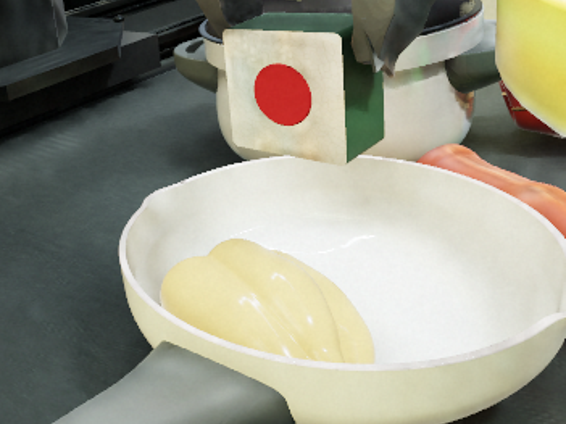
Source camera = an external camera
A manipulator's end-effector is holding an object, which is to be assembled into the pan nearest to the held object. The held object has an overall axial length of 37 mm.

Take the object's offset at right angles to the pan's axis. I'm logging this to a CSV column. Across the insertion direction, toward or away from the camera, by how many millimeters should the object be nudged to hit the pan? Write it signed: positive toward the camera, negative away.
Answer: 15.3

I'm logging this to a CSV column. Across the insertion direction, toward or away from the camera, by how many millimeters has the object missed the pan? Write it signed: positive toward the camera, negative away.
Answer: -15.3

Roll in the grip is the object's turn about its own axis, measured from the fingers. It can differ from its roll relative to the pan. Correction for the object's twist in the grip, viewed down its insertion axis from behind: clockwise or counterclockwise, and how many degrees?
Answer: Clockwise 4°

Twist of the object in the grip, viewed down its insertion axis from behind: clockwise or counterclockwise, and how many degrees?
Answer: Counterclockwise 4°

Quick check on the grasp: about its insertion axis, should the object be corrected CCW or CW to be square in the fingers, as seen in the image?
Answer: CW

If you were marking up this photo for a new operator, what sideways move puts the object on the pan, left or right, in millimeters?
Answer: Right, 2.7 mm
